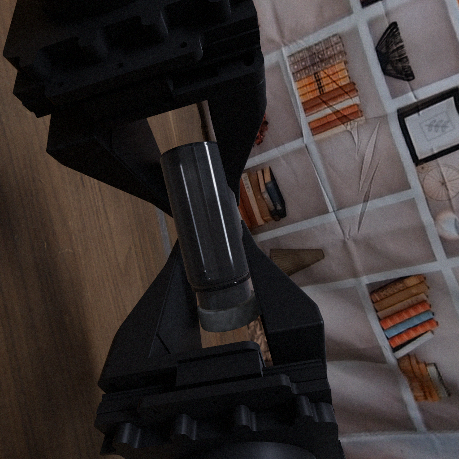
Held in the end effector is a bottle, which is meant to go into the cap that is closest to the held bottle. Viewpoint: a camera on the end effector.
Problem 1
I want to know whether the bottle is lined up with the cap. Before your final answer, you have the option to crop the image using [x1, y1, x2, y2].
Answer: [80, 110, 340, 370]
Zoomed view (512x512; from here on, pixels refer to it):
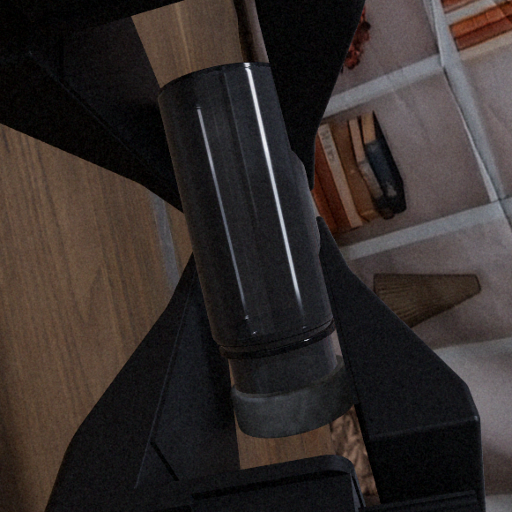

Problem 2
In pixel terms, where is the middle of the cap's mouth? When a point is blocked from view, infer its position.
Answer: [288, 374]

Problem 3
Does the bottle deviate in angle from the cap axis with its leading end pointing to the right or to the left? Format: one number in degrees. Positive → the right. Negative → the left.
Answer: -1

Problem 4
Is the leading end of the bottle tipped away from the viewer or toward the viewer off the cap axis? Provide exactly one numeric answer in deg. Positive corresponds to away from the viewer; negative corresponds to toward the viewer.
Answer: 0

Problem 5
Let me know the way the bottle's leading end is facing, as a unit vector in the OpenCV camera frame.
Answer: [0.22, 0.98, 0.04]

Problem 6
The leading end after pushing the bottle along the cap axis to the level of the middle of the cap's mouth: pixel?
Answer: [287, 376]

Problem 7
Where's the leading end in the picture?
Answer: [286, 373]

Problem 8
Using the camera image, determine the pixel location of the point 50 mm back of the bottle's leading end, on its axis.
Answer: [248, 204]

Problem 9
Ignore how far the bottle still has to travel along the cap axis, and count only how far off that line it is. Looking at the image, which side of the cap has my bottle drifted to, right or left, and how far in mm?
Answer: Left, 1 mm

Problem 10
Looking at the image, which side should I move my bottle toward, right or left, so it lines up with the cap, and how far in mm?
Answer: Right, 1 mm

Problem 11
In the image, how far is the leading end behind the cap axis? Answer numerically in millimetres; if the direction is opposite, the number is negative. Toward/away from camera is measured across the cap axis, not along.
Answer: -2
